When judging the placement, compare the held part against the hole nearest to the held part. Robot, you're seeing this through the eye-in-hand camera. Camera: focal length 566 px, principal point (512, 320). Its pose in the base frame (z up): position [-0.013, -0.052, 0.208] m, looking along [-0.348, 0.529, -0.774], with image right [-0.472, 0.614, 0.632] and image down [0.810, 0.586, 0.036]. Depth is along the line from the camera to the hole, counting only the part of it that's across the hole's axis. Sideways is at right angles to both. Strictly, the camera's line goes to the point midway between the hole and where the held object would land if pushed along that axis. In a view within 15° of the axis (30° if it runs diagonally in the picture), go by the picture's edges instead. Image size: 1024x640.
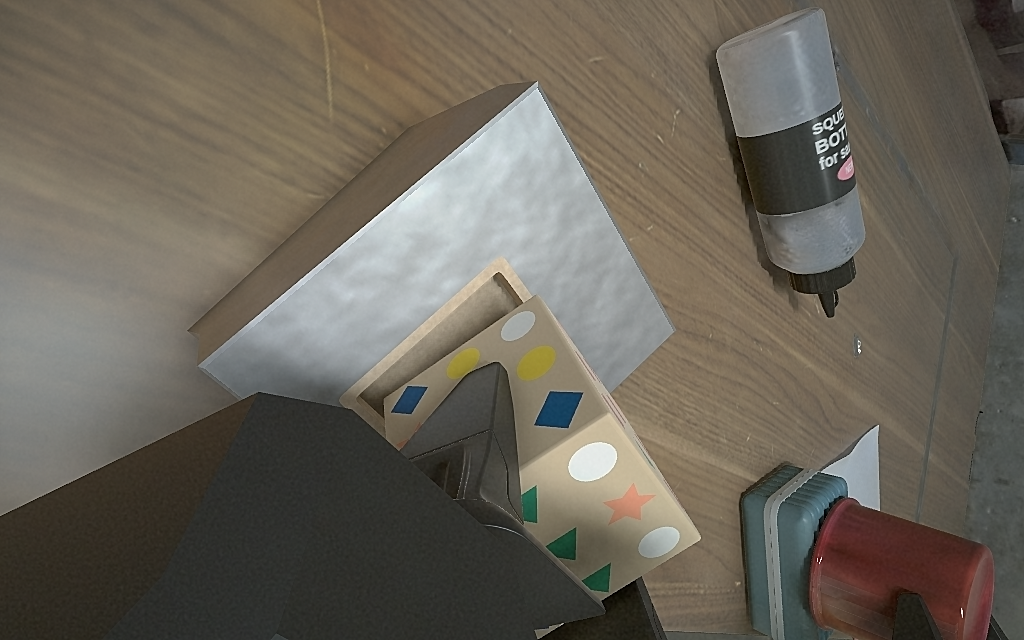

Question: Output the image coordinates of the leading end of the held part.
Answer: (508, 402)

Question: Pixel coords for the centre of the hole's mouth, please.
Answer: (481, 392)

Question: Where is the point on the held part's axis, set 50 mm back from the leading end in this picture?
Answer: (553, 524)

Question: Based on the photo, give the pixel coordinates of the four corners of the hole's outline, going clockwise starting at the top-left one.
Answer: (353, 399), (499, 269), (585, 386), (465, 500)

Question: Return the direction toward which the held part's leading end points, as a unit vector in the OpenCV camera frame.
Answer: [-0.23, -0.48, 0.84]

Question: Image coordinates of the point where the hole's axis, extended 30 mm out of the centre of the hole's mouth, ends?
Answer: (522, 436)

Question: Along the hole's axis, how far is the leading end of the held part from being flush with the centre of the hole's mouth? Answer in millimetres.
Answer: 8.0 mm

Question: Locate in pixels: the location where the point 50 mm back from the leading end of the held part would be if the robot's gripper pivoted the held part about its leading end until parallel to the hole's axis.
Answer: (594, 489)

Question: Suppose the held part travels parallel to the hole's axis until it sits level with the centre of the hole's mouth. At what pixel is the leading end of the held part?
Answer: (497, 392)

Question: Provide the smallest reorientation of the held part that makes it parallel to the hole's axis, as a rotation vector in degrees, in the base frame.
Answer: [-1, -15, 0]

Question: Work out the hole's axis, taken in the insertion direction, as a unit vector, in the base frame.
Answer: [-0.34, 0.00, -0.94]

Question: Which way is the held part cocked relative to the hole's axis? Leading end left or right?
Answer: right

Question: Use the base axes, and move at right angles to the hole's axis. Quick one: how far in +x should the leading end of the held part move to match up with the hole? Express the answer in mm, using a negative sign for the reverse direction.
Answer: 3.3

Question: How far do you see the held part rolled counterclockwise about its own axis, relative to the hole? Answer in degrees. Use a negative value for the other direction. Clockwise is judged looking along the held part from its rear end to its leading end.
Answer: 0

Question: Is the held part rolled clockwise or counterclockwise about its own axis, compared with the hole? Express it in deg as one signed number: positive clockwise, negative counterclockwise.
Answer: 0

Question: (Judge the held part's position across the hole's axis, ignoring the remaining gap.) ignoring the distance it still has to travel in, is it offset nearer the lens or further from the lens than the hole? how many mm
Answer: further from the lens, 4.6 mm

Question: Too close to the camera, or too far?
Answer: Too far.

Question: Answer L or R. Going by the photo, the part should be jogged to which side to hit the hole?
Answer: L

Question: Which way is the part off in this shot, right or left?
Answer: It's off to the right.

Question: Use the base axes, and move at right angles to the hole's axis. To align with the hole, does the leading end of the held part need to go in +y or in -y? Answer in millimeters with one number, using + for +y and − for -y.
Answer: -5.0

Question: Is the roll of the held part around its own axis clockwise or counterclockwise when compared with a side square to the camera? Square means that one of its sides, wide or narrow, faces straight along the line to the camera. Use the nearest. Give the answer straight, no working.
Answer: counterclockwise

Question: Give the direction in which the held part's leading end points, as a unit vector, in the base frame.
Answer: [-0.58, 0.02, -0.82]
